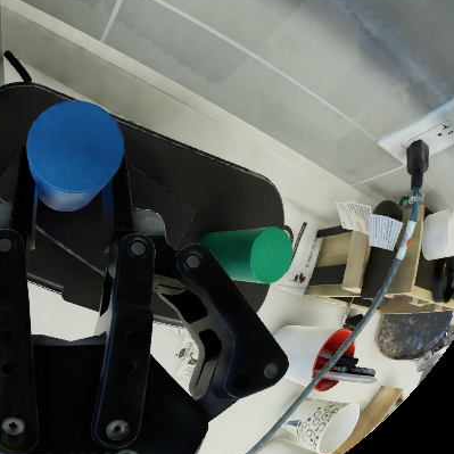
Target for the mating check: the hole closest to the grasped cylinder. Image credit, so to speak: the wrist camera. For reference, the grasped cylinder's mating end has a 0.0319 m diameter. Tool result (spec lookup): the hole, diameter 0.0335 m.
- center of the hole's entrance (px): (60, 180)
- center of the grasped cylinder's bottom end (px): (66, 180)
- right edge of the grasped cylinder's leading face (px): (99, 179)
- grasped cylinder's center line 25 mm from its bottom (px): (69, 169)

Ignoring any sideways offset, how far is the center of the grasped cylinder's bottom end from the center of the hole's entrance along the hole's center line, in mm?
Hard to tell from nearly end-on: probably 0 to 17 mm. A side view would help.
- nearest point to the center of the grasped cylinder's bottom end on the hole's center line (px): (61, 178)
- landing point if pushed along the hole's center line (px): (64, 181)

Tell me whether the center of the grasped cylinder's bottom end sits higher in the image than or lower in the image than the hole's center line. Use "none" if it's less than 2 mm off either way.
none

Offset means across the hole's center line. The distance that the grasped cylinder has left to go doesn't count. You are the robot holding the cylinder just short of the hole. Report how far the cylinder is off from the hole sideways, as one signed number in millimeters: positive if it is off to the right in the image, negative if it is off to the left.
+2.3 mm

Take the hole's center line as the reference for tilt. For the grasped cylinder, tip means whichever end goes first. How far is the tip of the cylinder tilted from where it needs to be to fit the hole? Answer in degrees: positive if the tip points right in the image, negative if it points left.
+5°

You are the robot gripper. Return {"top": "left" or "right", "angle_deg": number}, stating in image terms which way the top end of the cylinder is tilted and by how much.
{"top": "left", "angle_deg": 5}
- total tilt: 5°
